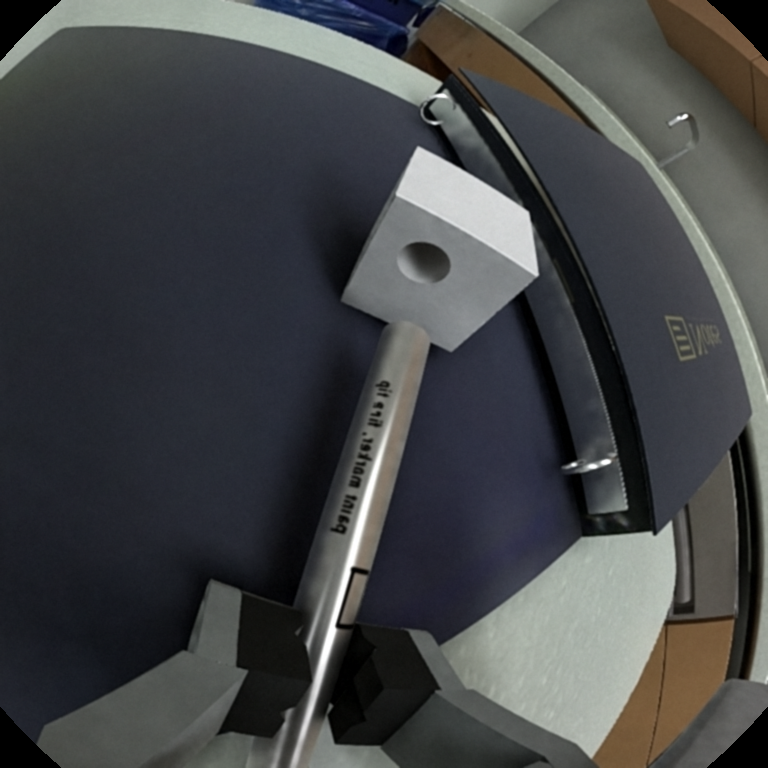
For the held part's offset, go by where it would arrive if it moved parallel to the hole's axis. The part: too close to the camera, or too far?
Too far
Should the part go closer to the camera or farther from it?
Closer
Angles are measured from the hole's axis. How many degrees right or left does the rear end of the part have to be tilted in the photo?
2.1° right.
